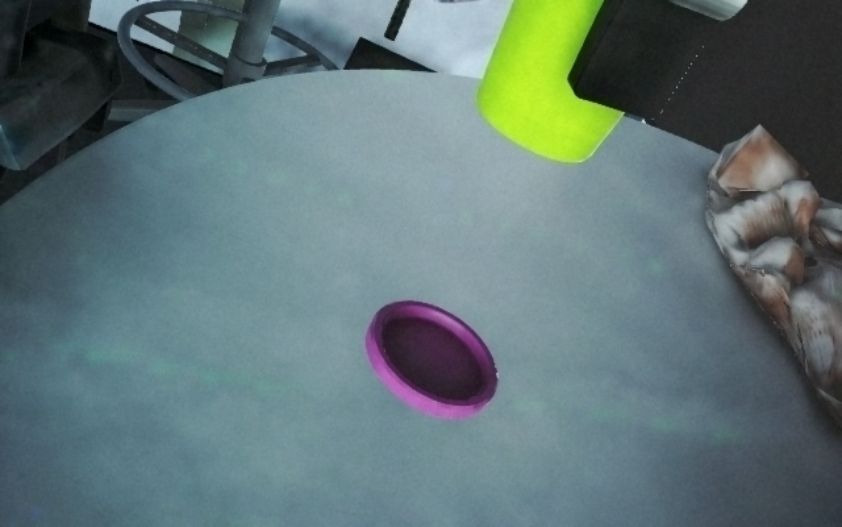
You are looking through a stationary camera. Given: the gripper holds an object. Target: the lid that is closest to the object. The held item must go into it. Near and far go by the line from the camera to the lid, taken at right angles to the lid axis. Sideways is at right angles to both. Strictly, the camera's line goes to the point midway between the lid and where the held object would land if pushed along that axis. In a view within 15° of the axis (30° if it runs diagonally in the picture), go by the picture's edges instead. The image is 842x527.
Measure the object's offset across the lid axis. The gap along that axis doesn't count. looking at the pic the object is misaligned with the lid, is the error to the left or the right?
to the left

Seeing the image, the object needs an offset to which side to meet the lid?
The right

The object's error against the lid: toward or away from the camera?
Toward
